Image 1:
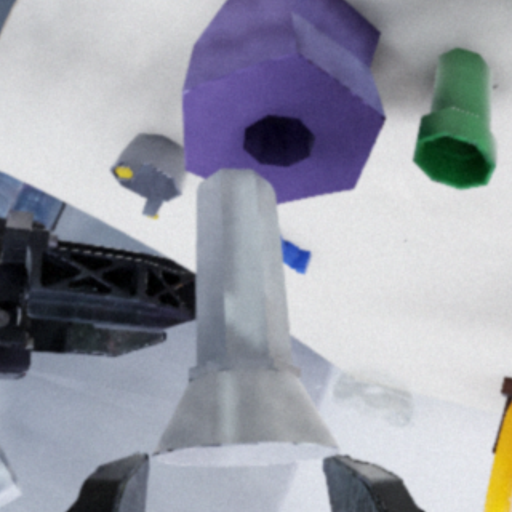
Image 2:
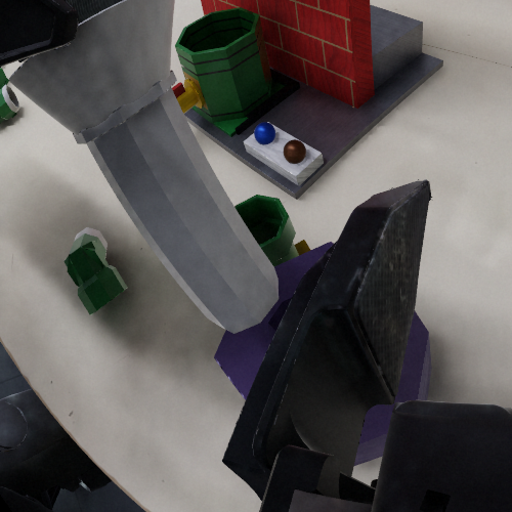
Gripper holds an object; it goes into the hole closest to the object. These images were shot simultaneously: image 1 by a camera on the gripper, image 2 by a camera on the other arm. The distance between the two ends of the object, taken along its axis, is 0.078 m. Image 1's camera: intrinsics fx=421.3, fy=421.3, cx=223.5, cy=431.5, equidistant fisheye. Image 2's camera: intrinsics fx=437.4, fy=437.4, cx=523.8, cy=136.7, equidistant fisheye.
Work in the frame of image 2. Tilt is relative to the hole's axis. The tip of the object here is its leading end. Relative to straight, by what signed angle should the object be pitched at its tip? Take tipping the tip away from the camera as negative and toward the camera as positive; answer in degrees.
-4°
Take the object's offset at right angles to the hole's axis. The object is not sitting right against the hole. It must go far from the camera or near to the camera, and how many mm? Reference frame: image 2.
Far from the camera, by 11.6 mm.
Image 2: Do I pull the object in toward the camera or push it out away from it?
Push it out away from the camera, 11.6 mm.
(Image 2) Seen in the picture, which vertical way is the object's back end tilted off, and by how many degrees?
Up, 3°
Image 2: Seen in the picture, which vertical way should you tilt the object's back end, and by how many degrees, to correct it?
Down, 3°
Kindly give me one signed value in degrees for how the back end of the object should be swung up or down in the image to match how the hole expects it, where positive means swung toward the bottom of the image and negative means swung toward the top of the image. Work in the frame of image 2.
+3°
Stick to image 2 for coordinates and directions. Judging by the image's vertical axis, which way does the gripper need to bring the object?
Up
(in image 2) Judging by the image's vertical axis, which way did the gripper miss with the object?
Down
